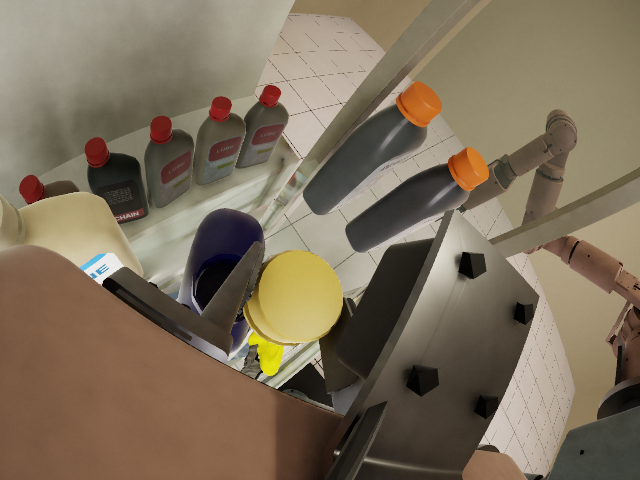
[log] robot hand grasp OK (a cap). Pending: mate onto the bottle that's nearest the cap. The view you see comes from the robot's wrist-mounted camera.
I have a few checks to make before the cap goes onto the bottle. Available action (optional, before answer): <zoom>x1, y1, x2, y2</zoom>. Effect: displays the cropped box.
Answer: <zoom>150, 200, 410, 460</zoom>
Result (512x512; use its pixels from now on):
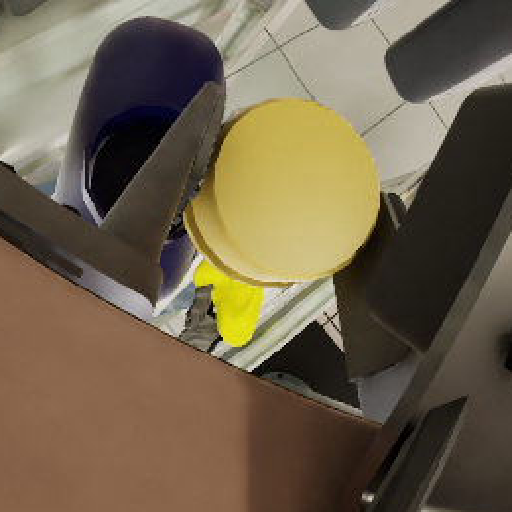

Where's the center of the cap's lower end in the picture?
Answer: (265, 200)

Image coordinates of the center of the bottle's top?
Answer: (153, 170)

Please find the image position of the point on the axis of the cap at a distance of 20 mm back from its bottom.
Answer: (293, 188)

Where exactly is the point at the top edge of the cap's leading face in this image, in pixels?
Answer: (268, 118)

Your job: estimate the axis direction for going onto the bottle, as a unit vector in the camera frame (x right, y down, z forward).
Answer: [-0.43, 0.33, 0.84]

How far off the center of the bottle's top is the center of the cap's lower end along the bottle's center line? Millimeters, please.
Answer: Hard to tell from nearly end-on: about 5 to 22 mm. A side view would help.

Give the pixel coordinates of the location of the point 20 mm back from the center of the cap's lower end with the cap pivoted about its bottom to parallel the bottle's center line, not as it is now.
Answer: (293, 189)

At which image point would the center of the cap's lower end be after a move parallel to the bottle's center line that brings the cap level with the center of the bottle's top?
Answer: (253, 206)

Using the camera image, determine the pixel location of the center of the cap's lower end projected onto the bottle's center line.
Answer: (159, 161)

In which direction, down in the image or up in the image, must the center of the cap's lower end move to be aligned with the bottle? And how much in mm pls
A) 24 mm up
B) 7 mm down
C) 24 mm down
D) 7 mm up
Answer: D

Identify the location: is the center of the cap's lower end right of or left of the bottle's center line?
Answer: Right

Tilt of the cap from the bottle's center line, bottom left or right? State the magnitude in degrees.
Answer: 0 degrees
